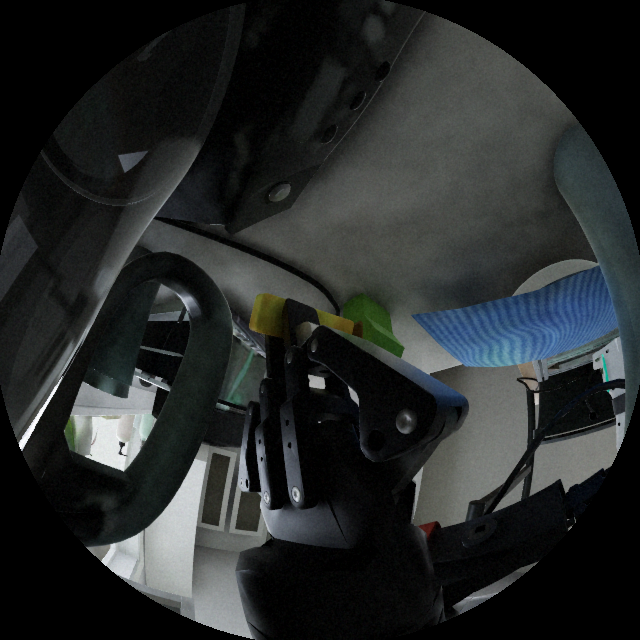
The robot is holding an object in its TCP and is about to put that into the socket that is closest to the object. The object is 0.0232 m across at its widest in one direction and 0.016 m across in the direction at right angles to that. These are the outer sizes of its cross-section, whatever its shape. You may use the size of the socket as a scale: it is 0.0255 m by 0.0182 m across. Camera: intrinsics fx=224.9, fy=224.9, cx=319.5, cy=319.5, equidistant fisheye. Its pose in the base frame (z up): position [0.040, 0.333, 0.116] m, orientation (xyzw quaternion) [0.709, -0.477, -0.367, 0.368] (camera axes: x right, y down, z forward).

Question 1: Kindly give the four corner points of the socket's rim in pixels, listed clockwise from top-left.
[345, 330], [361, 321], [361, 350], [344, 357]

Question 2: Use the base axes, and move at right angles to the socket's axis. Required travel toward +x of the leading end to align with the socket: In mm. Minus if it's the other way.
-1

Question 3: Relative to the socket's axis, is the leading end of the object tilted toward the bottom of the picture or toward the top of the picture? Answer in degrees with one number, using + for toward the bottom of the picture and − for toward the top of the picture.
-10

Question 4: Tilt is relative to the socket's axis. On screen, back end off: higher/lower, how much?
Lower, 10°

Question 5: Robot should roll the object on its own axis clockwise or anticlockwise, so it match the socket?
anticlockwise

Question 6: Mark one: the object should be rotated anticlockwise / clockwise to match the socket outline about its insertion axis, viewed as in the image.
anticlockwise

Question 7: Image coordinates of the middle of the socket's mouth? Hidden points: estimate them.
[352, 339]

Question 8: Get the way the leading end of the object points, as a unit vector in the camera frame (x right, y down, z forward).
[0.78, 0.23, 0.59]

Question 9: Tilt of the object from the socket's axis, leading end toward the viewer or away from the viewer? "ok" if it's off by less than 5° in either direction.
Away

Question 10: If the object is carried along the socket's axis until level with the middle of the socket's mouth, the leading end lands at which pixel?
[354, 339]

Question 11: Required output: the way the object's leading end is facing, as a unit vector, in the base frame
[-0.39, -0.90, -0.20]

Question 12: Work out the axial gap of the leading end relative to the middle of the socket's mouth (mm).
9 mm

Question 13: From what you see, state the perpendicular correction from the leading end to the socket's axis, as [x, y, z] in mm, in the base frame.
[-1.3, 0.5, -0.7]

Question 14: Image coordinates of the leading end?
[346, 335]

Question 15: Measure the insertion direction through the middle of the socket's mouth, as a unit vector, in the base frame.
[-0.40, -0.92, 0.00]

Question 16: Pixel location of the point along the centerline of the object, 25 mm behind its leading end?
[320, 328]

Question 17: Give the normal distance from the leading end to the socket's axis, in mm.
2 mm
